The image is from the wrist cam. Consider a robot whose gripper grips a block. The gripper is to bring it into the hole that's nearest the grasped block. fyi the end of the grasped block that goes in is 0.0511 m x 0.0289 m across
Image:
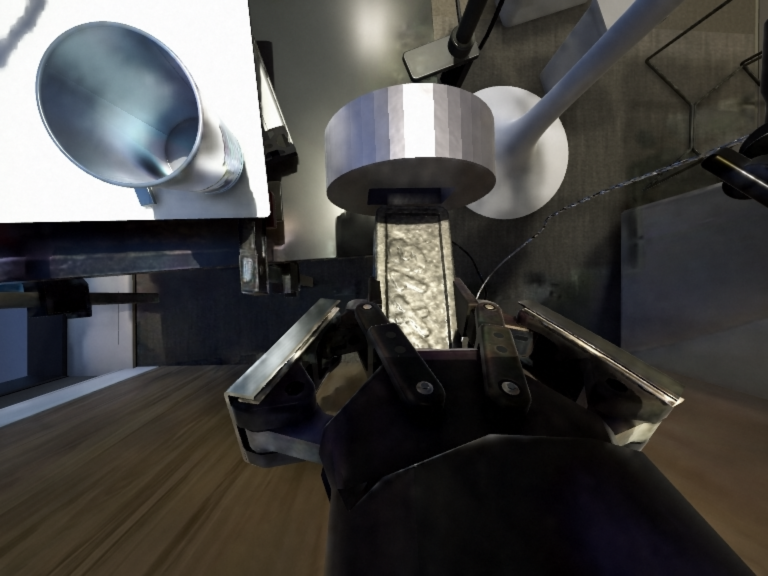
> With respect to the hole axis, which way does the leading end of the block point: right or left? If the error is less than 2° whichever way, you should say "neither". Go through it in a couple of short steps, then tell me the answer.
Leading end at [408, 215]
50 mm back along its center line: [412, 279]
If it were straight, that would be at [411, 283]
The difference has a component of 0.8 px right
At about 1.43 px/mm, that's 0.8 / 1.43 = 0.6 mm
Its back end leans asin(0.6 / 50) = 1° that way, so its leading end points left
Final answer: neither

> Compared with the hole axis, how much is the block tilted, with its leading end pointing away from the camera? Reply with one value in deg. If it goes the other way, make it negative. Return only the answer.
19

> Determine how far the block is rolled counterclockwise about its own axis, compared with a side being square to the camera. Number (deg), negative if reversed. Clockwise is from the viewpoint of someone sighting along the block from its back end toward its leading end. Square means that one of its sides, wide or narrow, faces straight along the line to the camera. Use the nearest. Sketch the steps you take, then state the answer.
Across its leading end, its midline runs from [378, 214] to [438, 216]
Square to the camera, that would run from [379, 217] to [439, 213]
So it's rolled about 10° clockwise
Final answer: -10

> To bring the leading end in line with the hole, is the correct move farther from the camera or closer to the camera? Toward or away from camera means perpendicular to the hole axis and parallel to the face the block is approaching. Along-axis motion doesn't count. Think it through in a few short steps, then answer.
Leading end at [408, 215], hole at [408, 196]
Gap along the axis ≈ 8.0 mm
Pushed straight in, it lands at [408, 204]
Its miss has a component of 7.7 px farther from the camera
Scale that way ≈ 0.45 px/mm
Offset = 7.7 / 0.45 = 17.1 mm
Final answer: closer

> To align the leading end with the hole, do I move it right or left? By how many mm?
right, 0.2 mm

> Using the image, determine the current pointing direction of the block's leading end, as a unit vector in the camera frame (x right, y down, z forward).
[-0.01, -0.95, 0.30]

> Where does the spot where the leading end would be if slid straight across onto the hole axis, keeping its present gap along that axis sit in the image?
[409, 208]
